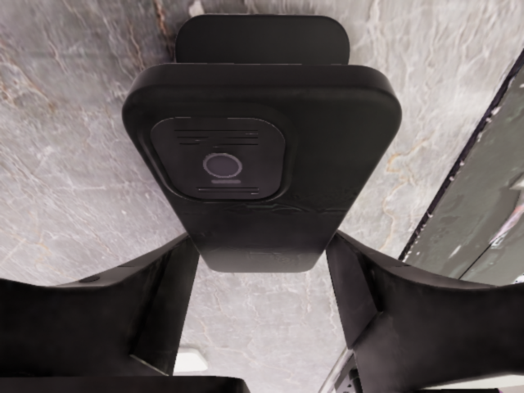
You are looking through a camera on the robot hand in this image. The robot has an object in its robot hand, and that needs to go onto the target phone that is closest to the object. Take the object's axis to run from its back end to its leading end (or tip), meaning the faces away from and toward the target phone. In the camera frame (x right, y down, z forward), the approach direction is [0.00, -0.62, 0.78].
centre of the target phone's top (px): (261, 177)
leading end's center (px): (261, 209)
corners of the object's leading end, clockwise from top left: (112, 60), (411, 62), (309, 258), (211, 257)
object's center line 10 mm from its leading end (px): (261, 227)
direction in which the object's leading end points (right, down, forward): [0.00, -0.84, 0.54]
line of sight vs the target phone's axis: 34 degrees
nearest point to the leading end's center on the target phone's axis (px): (261, 204)
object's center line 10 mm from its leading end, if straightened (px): (261, 223)
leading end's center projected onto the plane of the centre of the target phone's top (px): (261, 181)
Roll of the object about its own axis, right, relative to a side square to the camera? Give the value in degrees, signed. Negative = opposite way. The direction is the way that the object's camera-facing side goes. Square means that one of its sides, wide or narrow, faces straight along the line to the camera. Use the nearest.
0
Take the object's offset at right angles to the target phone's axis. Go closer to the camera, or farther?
Closer.
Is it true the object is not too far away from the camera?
No
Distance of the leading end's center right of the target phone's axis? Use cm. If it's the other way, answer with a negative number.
-0.01
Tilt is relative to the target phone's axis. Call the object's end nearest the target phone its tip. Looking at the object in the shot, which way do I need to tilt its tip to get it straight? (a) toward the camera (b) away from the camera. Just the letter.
b
